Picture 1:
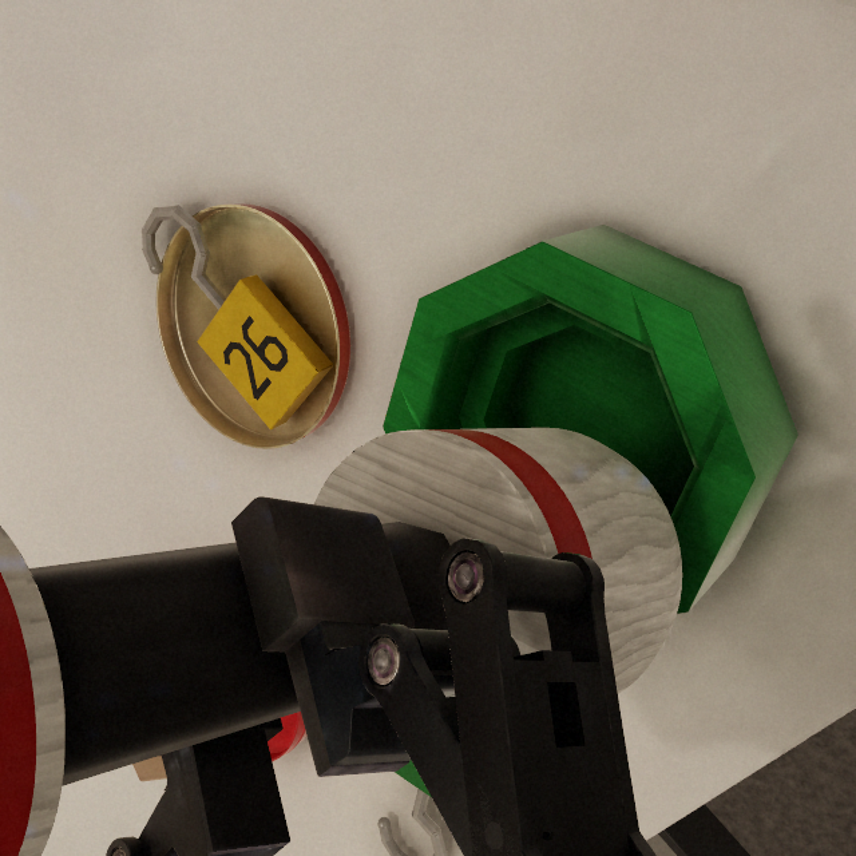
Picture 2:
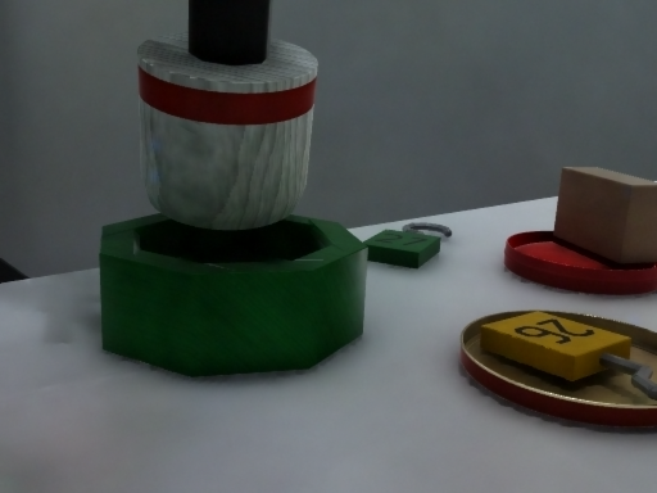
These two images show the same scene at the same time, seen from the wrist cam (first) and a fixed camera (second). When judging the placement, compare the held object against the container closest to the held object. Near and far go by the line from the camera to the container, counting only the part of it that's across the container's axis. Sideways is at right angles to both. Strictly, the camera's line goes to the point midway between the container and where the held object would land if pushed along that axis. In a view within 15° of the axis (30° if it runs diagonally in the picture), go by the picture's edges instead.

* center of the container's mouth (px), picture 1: (547, 449)
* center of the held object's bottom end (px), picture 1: (565, 562)
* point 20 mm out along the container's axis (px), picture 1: (496, 480)
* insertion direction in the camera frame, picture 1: [0.56, -0.27, 0.78]
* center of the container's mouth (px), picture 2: (232, 236)
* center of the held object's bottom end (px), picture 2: (224, 194)
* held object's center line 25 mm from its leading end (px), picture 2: (226, 121)
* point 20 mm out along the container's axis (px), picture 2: (233, 170)
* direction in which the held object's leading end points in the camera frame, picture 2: [-0.10, 0.86, 0.49]
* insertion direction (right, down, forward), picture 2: [-0.05, 0.97, 0.25]
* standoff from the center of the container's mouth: 8.7 mm
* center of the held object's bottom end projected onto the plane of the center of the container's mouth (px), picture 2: (224, 220)
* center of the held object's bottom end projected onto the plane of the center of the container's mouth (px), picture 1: (585, 546)

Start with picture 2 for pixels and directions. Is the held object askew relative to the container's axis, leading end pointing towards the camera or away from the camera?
away

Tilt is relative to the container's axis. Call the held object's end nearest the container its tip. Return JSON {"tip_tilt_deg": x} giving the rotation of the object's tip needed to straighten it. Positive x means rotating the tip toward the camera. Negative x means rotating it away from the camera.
{"tip_tilt_deg": 15}

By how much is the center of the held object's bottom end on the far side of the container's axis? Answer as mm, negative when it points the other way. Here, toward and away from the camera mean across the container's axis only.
+20.8
